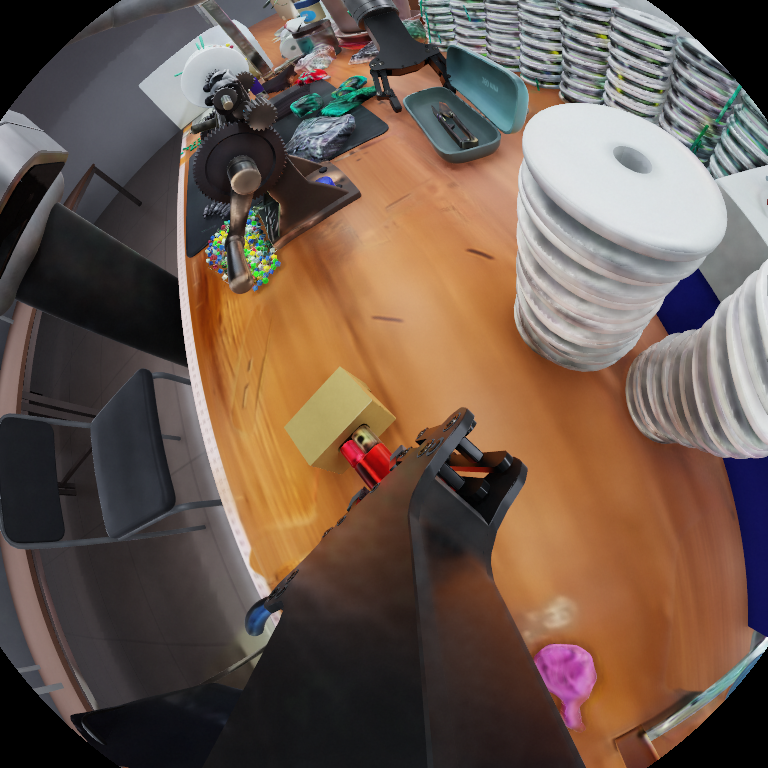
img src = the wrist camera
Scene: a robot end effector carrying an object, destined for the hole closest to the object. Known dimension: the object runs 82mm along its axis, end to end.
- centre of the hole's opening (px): (354, 439)
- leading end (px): (353, 438)
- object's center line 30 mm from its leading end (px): (383, 474)
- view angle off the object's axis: 53°
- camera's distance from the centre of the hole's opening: 18.4 cm
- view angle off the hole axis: 60°
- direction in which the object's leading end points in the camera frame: [-0.56, -0.51, 0.65]

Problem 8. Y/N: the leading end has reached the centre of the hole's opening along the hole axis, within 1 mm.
yes
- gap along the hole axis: 0.08 cm
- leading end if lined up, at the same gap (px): (354, 440)
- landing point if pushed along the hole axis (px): (353, 437)

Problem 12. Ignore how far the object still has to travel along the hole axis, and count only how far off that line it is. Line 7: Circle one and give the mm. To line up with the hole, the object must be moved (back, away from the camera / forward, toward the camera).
Back, away from the camera, 2.0 mm

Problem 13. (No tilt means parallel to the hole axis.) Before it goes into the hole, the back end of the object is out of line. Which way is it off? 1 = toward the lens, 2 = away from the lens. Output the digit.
1

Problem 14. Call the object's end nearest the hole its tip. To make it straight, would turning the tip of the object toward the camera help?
Yes
